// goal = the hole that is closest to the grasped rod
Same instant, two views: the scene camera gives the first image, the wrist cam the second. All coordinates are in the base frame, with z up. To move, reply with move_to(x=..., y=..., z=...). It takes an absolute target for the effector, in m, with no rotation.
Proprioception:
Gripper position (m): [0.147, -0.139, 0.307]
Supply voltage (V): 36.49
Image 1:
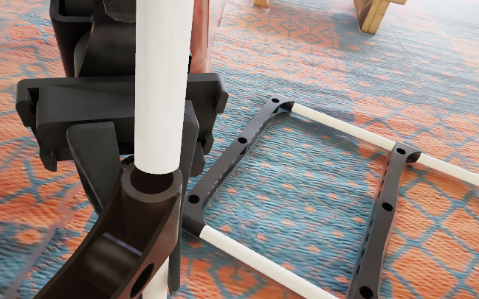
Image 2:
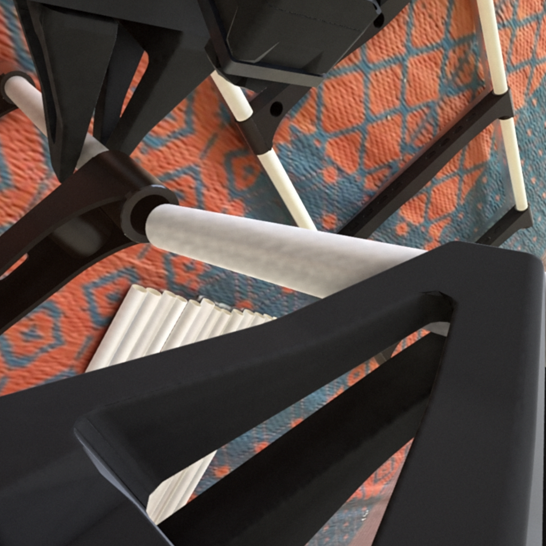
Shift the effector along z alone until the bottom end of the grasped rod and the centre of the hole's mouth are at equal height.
move_to(x=0.147, y=-0.139, z=0.300)
